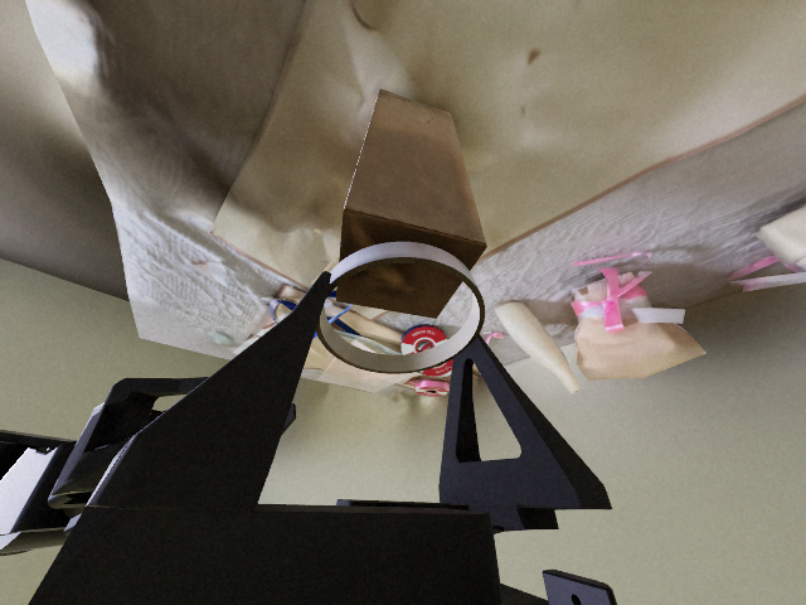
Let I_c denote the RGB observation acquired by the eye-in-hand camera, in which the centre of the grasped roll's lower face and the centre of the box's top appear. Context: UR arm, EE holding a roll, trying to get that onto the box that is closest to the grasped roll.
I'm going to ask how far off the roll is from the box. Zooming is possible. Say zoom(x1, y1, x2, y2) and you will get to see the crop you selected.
zoom(230, 100, 540, 410)
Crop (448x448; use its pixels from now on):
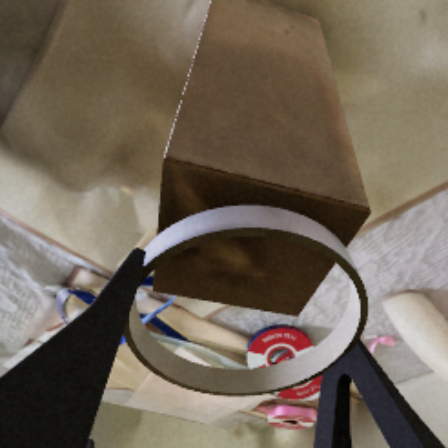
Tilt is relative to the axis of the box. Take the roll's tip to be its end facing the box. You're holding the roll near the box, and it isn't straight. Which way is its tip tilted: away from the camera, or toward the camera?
away
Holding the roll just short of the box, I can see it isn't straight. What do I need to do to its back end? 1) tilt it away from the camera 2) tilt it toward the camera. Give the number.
1
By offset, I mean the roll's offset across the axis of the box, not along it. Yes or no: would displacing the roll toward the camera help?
Yes
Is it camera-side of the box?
No.
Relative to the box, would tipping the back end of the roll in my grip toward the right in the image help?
No
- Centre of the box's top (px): [246, 257]
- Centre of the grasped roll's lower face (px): [244, 306]
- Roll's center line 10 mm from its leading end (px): [246, 327]
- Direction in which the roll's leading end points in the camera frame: [-0.06, -0.68, 0.73]
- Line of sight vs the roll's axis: 45°
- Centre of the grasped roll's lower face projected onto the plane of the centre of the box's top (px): [245, 278]
